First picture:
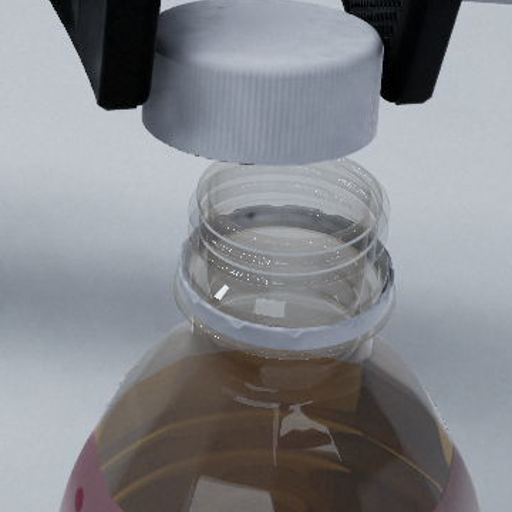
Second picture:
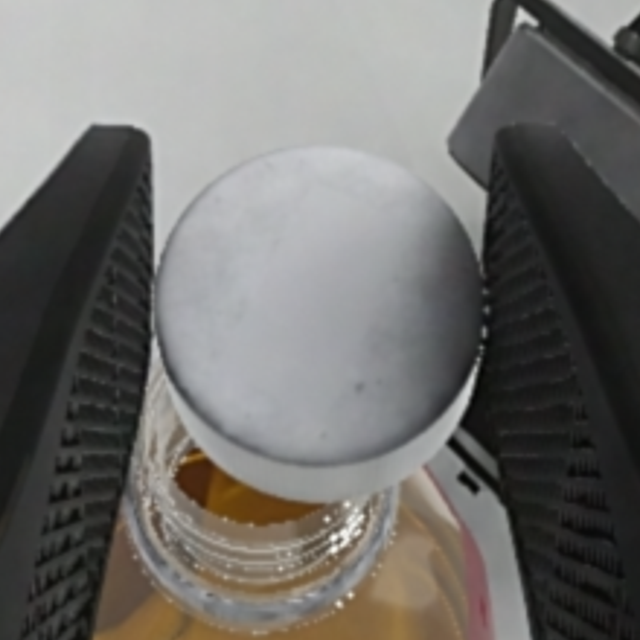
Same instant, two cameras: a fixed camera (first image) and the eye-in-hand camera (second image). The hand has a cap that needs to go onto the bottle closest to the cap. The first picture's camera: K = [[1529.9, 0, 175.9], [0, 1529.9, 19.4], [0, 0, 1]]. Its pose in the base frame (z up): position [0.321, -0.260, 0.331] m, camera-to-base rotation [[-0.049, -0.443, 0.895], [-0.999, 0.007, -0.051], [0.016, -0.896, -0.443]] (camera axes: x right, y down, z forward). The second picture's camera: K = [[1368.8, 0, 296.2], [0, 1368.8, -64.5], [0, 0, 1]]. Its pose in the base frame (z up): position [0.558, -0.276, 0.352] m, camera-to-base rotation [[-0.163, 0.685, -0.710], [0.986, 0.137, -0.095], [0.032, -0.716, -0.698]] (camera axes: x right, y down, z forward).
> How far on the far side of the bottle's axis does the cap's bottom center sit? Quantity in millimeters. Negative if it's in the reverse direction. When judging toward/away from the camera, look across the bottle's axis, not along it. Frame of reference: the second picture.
2

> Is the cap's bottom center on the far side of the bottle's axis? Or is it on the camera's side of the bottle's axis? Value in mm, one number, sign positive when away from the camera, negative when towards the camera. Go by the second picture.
2

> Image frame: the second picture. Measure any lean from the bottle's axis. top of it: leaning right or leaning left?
left

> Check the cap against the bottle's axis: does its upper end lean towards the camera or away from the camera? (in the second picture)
Towards

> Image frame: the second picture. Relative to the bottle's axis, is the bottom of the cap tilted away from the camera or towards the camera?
Away
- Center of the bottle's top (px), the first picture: (291, 189)
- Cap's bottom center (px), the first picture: (258, 122)
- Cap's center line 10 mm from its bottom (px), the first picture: (262, 48)
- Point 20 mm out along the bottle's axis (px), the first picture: (298, 57)
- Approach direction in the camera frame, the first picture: [-0.02, 0.90, 0.44]
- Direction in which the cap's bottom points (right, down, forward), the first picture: [-0.04, 0.96, 0.29]
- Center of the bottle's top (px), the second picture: (260, 418)
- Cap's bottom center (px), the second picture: (319, 339)
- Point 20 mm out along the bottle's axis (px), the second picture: (263, 316)
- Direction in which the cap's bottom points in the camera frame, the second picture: [0.02, 0.60, 0.80]
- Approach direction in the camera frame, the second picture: [-0.03, 0.72, 0.70]
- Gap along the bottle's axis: 12 mm
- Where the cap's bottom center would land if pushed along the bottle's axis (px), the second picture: (314, 400)
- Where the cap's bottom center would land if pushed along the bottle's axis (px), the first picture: (255, 202)
